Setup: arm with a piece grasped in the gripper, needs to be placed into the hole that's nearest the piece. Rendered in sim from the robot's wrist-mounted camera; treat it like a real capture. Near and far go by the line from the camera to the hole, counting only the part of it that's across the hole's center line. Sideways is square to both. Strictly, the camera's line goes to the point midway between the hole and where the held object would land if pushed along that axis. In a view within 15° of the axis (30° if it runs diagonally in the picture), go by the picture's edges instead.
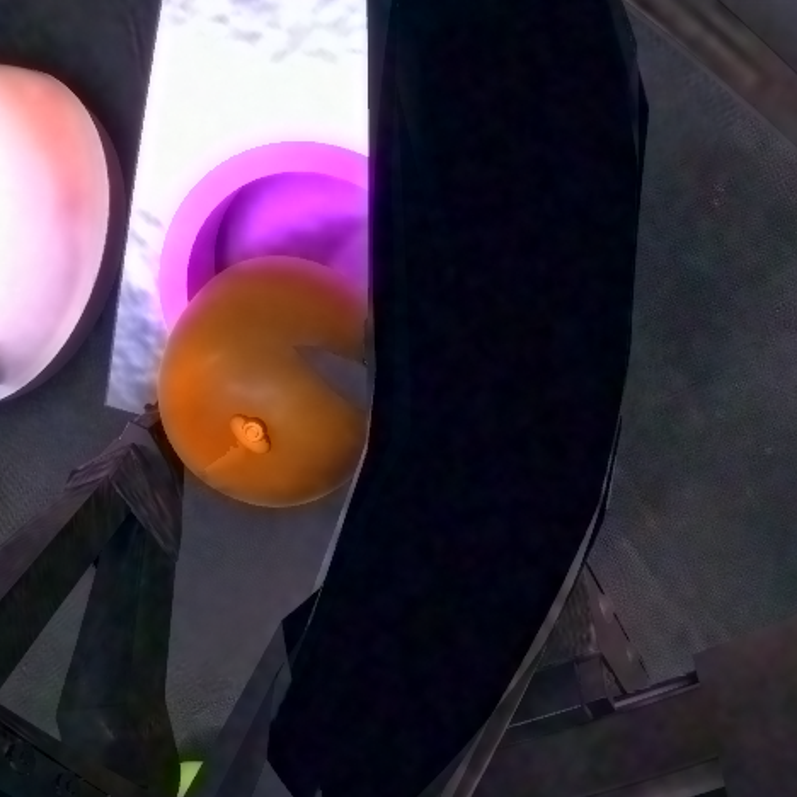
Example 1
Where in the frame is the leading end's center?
(290, 363)
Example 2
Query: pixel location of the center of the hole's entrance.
(307, 295)
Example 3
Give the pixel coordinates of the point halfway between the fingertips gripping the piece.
(279, 354)
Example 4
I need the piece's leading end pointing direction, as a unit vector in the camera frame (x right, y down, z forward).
[0.25, -0.34, 0.91]
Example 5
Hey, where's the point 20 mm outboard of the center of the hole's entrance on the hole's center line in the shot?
(286, 329)
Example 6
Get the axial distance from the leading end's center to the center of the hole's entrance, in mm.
0.4 mm
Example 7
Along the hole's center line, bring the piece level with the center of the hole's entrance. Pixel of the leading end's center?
(291, 362)
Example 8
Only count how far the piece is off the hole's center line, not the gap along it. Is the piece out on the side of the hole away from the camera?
Yes
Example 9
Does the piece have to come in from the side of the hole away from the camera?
Yes
